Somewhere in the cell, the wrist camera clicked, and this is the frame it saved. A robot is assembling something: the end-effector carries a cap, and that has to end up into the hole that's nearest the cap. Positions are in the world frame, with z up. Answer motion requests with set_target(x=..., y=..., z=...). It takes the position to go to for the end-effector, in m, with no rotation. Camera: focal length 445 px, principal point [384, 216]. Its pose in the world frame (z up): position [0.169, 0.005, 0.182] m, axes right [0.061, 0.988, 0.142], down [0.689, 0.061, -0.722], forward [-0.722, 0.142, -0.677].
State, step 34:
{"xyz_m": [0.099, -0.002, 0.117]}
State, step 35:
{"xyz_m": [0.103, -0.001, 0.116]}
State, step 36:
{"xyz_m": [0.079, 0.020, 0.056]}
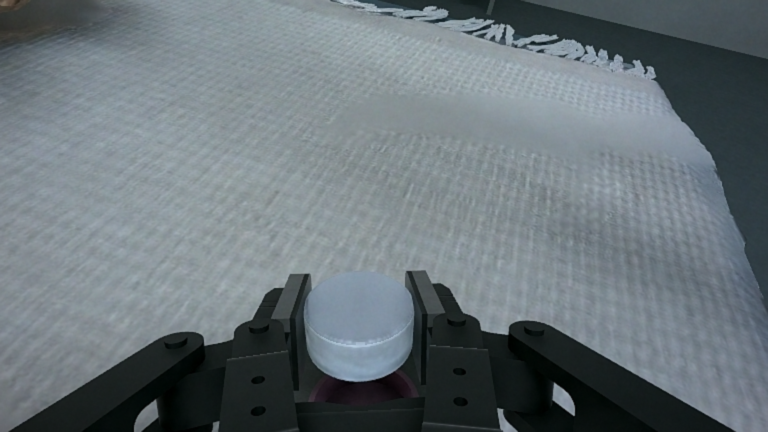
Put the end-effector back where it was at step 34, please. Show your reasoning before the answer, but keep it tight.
Now at [0.079, 0.020, 0.056]
Move by [0.020, -0.022, 0.061]
x: 0.079 + 0.020 = 0.099
y: 0.020 - 0.022 = -0.002
z: 0.056 + 0.061 = 0.117
Answer: set_target(x=0.099, y=-0.002, z=0.117)
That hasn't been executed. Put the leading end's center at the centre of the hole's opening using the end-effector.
set_target(x=0.088, y=0.024, z=0.031)
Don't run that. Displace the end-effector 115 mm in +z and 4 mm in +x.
set_target(x=0.083, y=0.020, z=0.171)
